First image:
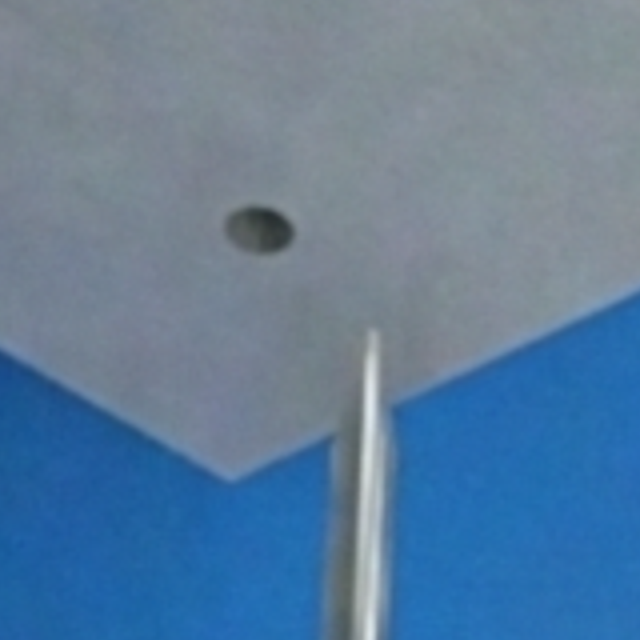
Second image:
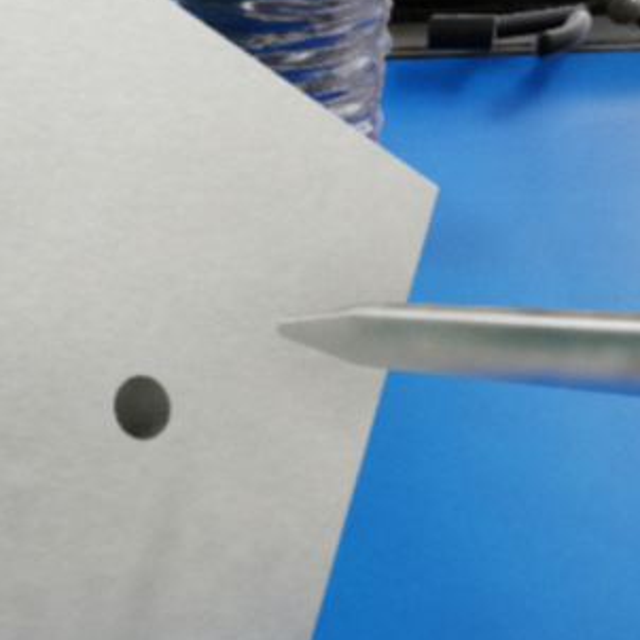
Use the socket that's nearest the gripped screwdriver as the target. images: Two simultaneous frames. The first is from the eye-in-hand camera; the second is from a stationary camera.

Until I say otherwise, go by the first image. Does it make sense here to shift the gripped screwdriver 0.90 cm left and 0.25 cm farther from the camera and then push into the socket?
No. Swing the gripped screwdriver's rear end 12° closer to the camera, pivoting on its leading end. Then make that move, and guide it straight in.
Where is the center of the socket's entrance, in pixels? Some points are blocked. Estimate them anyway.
[259, 231]
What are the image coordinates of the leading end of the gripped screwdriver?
[370, 333]
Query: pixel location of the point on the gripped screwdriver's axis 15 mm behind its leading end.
[358, 528]
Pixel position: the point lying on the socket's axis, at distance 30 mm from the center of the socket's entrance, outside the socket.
[237, 577]
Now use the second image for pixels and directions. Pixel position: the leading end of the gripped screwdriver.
[284, 328]
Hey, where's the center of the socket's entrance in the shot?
[142, 407]
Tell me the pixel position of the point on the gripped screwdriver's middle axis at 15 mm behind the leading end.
[434, 339]
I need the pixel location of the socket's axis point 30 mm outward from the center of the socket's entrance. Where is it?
[396, 365]
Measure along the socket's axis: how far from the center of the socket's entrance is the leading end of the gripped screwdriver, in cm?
1.03 cm
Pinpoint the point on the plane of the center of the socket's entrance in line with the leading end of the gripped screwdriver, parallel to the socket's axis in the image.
[211, 345]
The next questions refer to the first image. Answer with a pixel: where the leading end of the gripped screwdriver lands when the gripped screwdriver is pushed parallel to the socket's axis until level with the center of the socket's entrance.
[375, 218]
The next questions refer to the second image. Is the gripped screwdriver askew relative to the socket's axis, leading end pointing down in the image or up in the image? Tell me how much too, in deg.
12° up
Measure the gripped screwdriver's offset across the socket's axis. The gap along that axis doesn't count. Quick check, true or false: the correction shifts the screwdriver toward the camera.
True
